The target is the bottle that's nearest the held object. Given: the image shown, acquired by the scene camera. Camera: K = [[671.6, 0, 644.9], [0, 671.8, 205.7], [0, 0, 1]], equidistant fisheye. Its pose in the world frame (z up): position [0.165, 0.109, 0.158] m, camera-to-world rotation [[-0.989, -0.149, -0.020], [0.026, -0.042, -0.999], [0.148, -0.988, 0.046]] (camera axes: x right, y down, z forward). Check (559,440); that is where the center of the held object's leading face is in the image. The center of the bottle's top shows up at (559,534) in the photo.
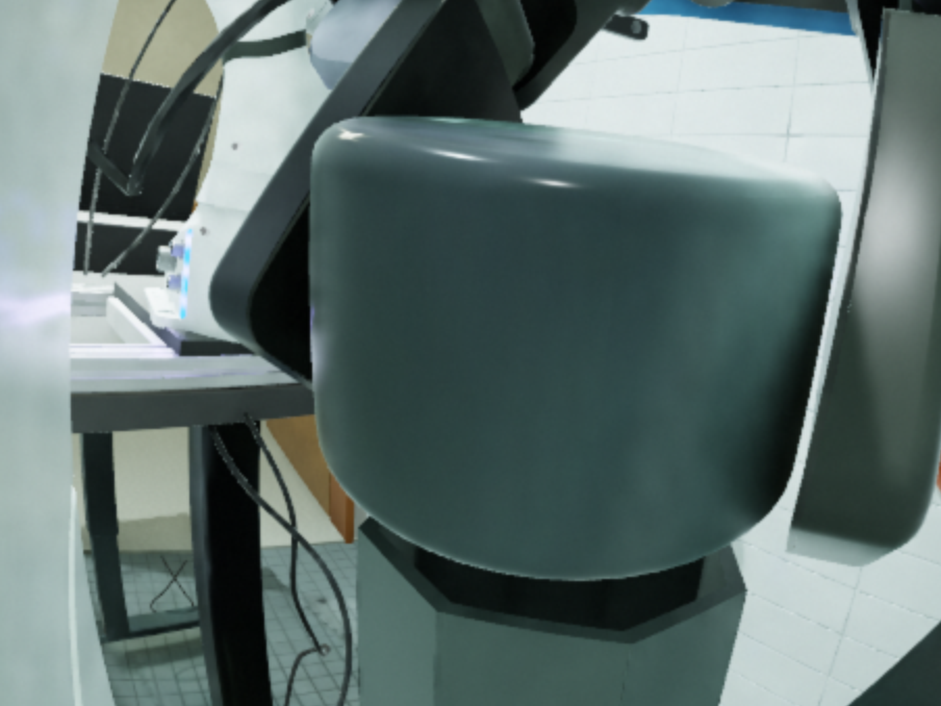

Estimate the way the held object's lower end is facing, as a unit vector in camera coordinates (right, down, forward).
[-0.12, 0.98, 0.16]
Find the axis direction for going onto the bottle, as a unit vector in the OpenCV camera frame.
[-0.15, 0.99, -0.05]
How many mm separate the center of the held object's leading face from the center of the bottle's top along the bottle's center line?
8.0 mm
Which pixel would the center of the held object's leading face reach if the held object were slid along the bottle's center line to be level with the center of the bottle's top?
(547,531)
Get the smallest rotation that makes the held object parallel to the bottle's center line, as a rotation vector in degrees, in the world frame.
[12, -2, 0]
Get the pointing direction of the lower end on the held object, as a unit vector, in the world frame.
[-0.03, -0.21, -0.98]
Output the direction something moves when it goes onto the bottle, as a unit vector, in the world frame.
[0.00, 0.00, -1.00]
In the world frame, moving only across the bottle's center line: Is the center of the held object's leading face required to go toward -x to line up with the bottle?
yes
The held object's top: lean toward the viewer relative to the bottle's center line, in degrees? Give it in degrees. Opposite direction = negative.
12
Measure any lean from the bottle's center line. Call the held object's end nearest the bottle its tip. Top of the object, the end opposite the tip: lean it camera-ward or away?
Away
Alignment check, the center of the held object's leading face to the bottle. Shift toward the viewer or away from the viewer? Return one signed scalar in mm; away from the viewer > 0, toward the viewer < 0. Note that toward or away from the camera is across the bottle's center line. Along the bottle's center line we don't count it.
-0.3
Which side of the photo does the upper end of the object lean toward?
The left.
